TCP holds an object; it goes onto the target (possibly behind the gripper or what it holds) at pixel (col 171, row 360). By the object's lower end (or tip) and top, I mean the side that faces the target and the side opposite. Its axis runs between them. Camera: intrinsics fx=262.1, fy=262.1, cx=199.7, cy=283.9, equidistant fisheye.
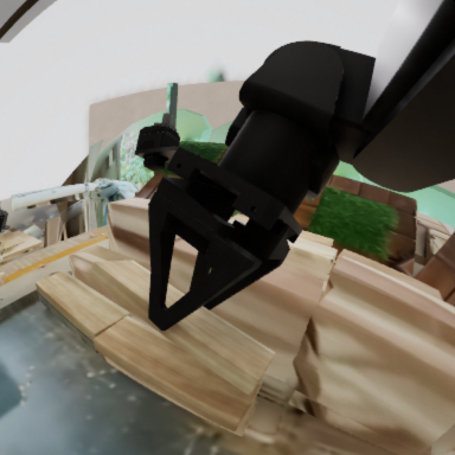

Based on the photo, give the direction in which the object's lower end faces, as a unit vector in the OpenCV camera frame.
[-0.40, 0.87, 0.30]
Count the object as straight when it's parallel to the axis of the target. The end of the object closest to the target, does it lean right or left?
It leans left.
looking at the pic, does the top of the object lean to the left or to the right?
right
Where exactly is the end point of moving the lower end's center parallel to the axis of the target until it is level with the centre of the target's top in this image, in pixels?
(173, 360)
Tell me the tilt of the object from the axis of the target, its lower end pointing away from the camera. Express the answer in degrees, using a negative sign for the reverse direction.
-9
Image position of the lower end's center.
(174, 322)
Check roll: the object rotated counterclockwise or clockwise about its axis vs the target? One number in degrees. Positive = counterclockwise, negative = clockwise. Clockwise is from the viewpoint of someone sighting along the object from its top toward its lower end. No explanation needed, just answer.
-1
